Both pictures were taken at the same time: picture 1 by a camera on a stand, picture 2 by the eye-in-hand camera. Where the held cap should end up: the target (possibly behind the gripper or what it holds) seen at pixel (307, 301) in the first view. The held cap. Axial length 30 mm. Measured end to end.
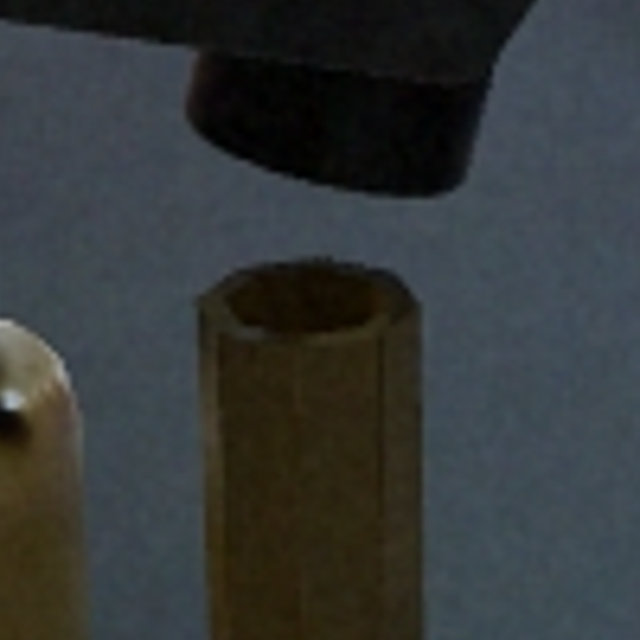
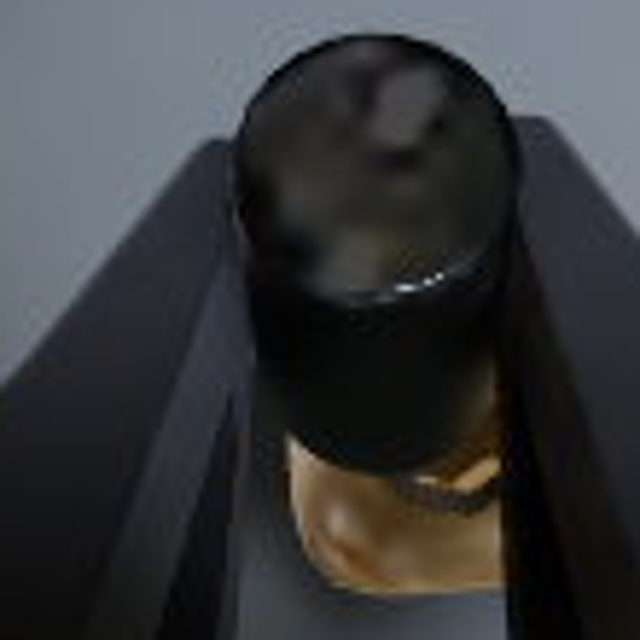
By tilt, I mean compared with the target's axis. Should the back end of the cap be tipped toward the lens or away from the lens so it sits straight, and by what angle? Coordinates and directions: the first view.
Toward the lens, 8°

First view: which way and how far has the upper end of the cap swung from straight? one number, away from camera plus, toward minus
+8°

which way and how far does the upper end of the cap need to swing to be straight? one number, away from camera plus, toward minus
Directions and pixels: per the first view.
-8°

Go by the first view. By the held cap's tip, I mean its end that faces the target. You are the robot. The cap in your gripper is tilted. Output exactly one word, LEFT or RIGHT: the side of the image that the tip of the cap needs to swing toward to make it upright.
RIGHT

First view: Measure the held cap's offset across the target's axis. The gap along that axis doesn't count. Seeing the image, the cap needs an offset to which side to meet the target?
The left

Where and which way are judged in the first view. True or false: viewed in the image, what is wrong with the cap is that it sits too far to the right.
True

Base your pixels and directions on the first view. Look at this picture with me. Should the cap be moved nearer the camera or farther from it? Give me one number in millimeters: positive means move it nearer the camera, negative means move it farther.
+6.4 mm
